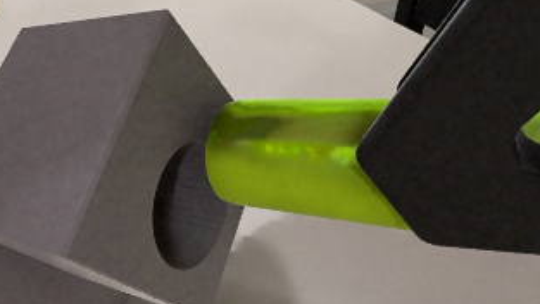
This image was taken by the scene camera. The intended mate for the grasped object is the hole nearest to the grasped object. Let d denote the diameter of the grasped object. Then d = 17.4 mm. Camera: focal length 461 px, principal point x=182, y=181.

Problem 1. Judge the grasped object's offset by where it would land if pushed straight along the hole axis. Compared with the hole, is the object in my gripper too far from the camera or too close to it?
It's too far from the camera.
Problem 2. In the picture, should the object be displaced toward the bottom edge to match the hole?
Yes
